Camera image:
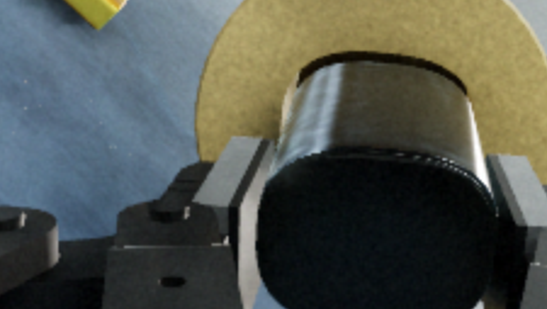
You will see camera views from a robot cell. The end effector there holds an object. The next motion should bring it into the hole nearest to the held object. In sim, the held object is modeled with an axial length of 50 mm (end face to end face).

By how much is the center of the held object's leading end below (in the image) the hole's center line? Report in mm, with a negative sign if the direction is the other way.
0
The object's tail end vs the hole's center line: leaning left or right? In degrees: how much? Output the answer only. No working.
Right, 1°
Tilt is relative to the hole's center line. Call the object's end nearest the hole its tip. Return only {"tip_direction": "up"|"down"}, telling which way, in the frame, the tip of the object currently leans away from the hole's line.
{"tip_direction": "up"}
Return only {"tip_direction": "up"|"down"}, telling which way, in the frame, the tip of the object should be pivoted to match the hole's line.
{"tip_direction": "down"}
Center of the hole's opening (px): (378, 134)
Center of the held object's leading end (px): (380, 138)
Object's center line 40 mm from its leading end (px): (377, 221)
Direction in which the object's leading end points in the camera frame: [-0.03, -0.40, 0.92]
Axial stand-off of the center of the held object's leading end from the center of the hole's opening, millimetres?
Hard to tell from nearly end-on: roughly 0 to 15 mm. A look from the side would settle it.
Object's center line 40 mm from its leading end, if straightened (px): (375, 198)
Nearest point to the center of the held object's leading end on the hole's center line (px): (377, 136)
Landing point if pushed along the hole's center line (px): (380, 136)
